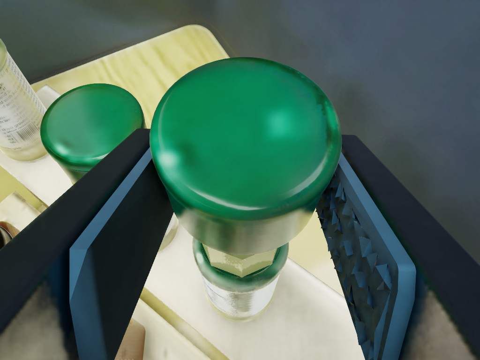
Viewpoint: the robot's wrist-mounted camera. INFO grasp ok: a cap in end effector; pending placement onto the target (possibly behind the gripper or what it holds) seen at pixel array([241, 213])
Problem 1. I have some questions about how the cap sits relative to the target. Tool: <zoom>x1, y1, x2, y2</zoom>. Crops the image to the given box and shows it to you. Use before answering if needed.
<zoom>70, 80, 350, 360</zoom>
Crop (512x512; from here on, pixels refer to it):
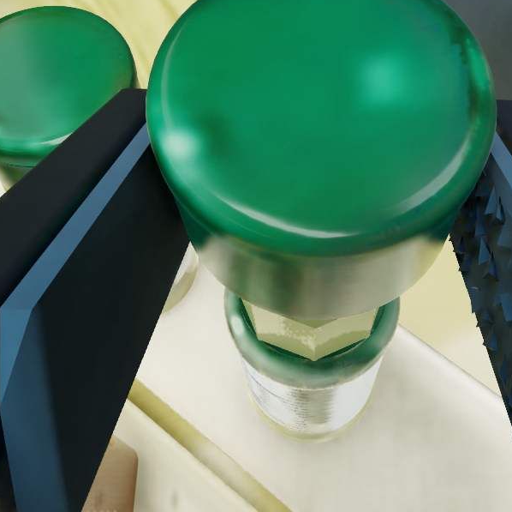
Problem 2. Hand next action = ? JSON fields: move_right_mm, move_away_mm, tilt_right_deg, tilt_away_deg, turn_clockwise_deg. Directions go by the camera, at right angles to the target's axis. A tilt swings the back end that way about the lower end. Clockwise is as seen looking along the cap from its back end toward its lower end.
{"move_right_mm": -0.5, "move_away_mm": 6.1, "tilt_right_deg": 0, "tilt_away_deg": 2, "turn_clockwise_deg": 0}
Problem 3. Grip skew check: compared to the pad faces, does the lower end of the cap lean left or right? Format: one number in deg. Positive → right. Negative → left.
-1
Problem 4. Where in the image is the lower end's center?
(317, 188)
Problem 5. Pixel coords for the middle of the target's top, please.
(313, 244)
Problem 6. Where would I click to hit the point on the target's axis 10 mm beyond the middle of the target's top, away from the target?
(313, 219)
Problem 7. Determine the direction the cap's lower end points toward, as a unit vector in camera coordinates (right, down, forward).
[-0.01, 0.45, 0.89]
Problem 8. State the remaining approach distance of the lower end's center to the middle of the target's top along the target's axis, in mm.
31.8 mm
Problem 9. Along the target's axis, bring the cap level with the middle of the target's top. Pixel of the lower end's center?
(315, 279)
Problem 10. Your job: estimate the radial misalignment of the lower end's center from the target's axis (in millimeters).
6.1
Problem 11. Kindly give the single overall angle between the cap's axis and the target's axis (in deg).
2
